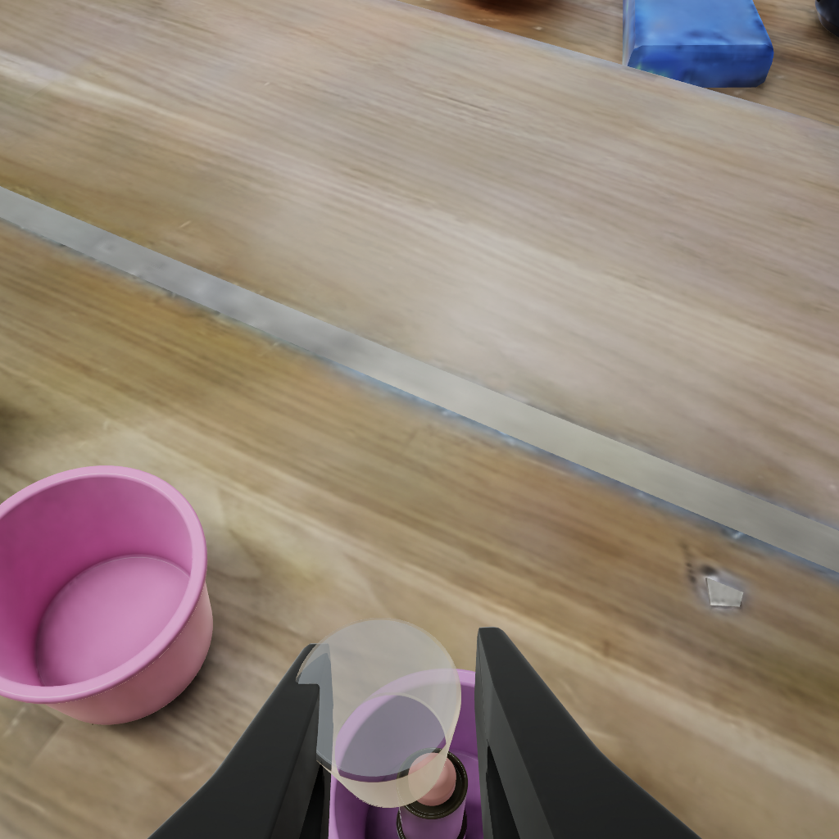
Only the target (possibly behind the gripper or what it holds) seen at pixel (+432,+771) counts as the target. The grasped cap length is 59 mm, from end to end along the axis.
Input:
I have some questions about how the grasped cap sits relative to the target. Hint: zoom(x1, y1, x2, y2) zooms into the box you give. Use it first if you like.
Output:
zoom(260, 589, 510, 839)
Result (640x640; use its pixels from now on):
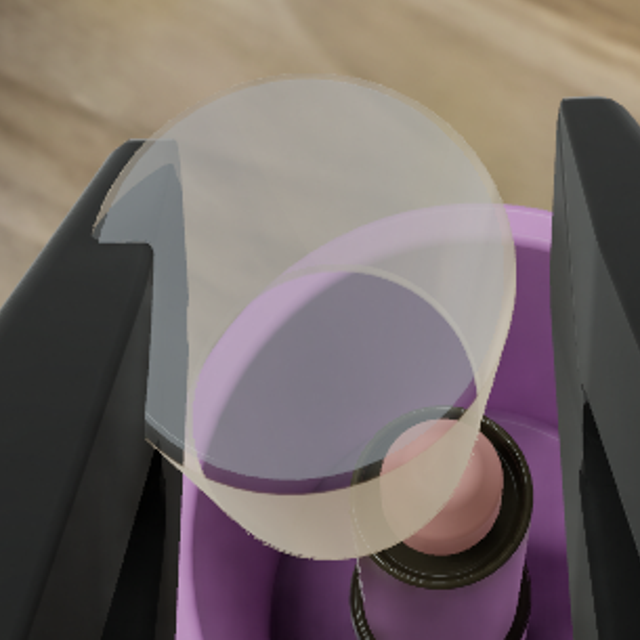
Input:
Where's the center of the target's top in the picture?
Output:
x=441, y=466
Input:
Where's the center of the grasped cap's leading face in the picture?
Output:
x=335, y=410
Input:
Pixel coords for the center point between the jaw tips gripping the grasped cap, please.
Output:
x=367, y=210
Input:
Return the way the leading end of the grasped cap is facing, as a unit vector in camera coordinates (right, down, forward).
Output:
[-0.02, 0.47, 0.88]
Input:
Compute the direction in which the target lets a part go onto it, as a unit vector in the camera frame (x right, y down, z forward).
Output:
[0.00, 0.59, 0.80]
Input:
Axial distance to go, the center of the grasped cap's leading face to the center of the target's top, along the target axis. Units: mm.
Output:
Can't tell exactly from nearly end-on: about 28 to 48 mm. A look from the side would help.
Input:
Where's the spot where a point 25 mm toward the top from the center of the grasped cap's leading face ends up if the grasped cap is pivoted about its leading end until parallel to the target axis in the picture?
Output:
x=325, y=299
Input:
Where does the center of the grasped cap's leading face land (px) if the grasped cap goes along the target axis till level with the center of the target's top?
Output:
x=345, y=515
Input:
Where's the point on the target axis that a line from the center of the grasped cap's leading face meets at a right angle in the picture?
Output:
x=448, y=355
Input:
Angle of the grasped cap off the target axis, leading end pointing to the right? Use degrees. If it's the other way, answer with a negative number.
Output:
-1
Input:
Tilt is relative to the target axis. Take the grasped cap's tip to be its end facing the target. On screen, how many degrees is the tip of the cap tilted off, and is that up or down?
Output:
9°, up
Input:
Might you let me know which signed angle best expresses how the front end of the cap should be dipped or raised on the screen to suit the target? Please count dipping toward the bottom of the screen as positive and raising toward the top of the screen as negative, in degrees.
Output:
+9°
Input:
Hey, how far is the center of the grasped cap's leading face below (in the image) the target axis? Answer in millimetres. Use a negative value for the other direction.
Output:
3.8
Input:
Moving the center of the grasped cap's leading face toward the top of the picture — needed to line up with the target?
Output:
yes
